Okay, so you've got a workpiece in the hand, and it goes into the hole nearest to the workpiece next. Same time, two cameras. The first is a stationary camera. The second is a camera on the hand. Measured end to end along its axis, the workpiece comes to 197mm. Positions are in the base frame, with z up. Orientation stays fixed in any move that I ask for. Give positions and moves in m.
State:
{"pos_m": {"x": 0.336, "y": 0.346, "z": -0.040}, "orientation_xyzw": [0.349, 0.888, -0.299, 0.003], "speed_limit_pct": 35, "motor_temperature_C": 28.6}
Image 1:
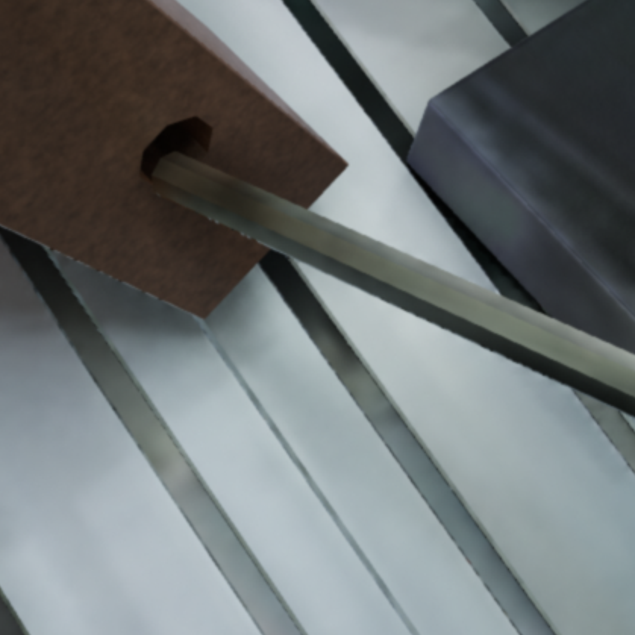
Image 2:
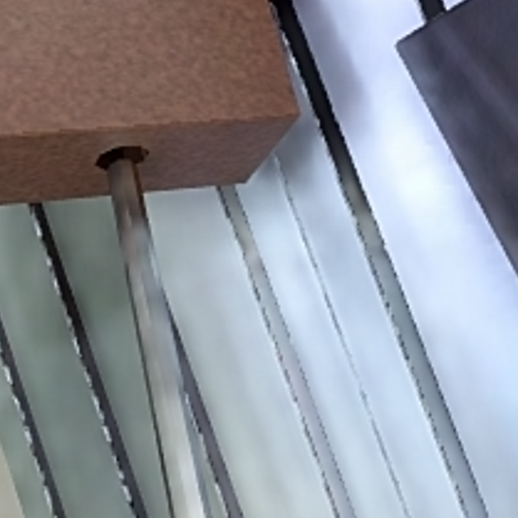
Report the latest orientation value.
[0.349, 0.888, -0.299, 0.003]

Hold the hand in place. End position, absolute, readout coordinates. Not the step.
{"x": 0.336, "y": 0.346, "z": -0.040}
